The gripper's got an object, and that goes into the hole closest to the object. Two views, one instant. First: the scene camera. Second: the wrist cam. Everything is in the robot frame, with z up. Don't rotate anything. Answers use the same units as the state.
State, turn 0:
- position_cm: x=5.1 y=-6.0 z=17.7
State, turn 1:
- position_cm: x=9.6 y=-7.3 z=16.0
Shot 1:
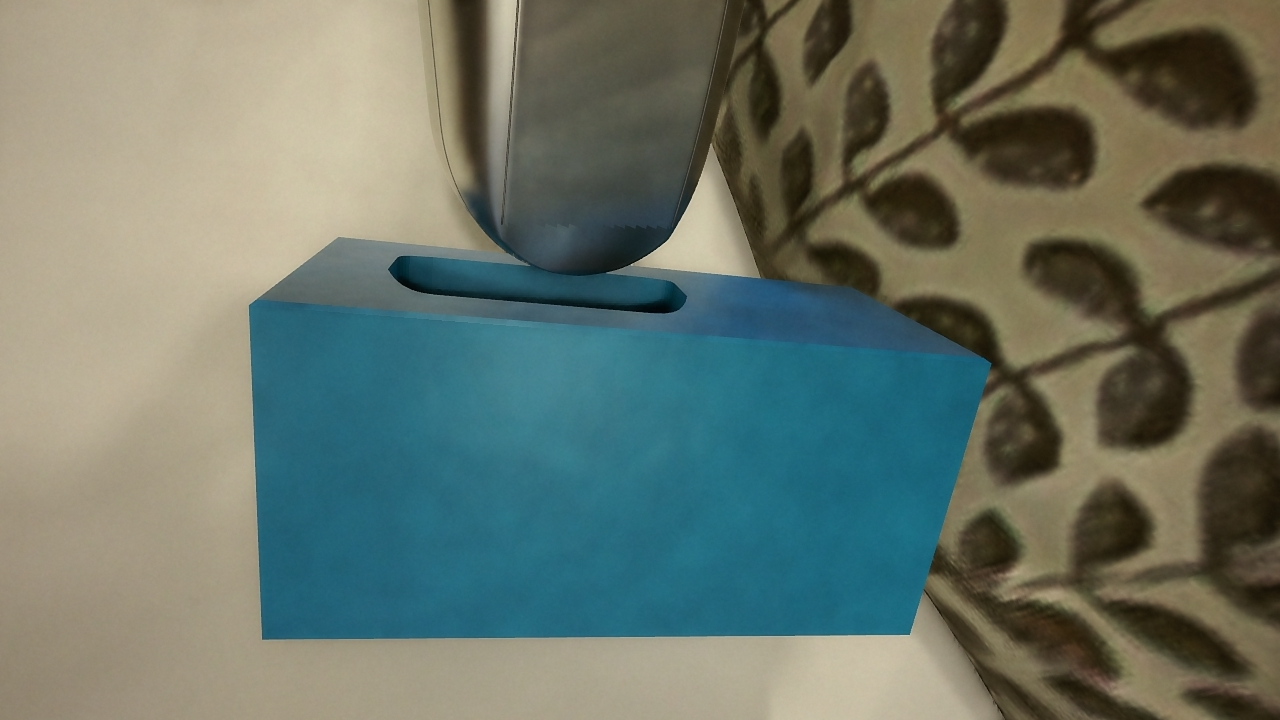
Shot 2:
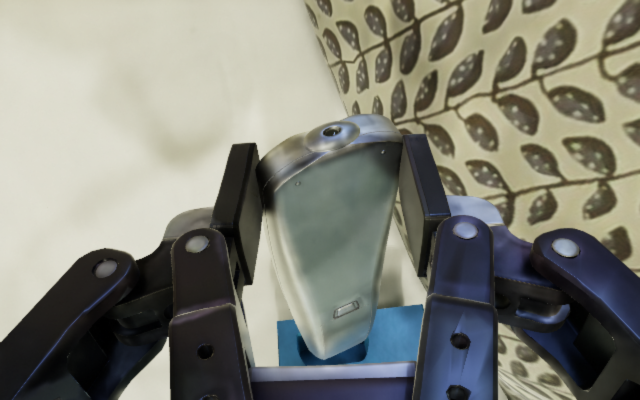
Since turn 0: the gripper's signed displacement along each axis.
x=4.5 y=-1.3 z=-1.7
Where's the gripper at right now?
x=9.6 y=-7.3 z=16.0
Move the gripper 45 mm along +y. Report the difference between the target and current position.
x=0.0 y=4.5 z=0.0
